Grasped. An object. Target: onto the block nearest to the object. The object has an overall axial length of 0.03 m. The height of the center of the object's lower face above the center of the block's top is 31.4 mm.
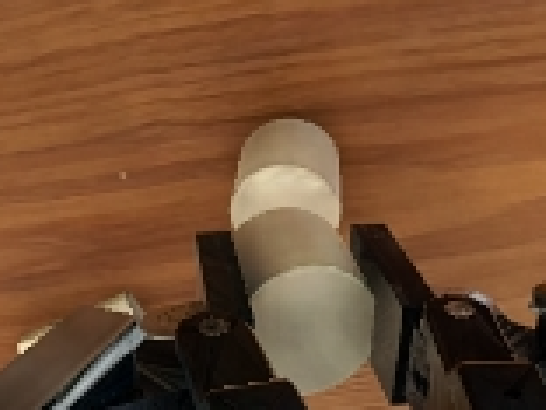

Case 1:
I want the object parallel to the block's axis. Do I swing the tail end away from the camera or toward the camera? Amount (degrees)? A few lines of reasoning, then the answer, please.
Leading end at (282, 266)
30 mm back along its center line: (308, 333)
If it were straight, that would be at (276, 353)
The difference has a component of 18.9 px toward the camera
At about 4.03 px/mm, that's 18.9 / 4.03 = 4.7 mm
Its tail end leans asin(4.7 / 30) = 9° that way, so its leading end points away from the camera
Answer: away, 9 degrees

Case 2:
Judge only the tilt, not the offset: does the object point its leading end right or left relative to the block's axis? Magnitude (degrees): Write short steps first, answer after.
Leading end at (282, 266)
30 mm back along its center line: (308, 333)
If it were straight, that would be at (276, 353)
The difference has a component of 29.9 px right
At about 5.24 px/mm, that's 29.9 / 5.24 = 5.7 mm
Its tail end leans asin(5.7 / 30) = 11° that way, so its leading end points left
Answer: left, 11 degrees

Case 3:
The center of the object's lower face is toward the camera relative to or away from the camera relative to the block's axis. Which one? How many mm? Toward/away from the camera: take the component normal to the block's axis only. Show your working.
Leading end at (282, 266), block at (285, 215)
Gap along the axis ≈ 31.4 mm
Pushed straight on, it lands at (287, 197)
Its miss has a component of 18.0 px toward the camera
Scale that way ≈ 3.38 px/mm
Offset = 18.0 / 3.38 = 5.3 mm
Answer: toward, 5.3 mm

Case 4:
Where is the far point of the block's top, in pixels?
(282, 261)

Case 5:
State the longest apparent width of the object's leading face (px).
130 px

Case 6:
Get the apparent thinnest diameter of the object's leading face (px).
113 px

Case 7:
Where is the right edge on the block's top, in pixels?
(341, 218)

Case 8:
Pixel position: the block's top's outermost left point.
(229, 211)

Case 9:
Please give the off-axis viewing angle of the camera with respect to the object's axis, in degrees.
27 degrees

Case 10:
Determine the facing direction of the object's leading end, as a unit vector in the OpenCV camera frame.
[-0.09, -0.34, 0.93]
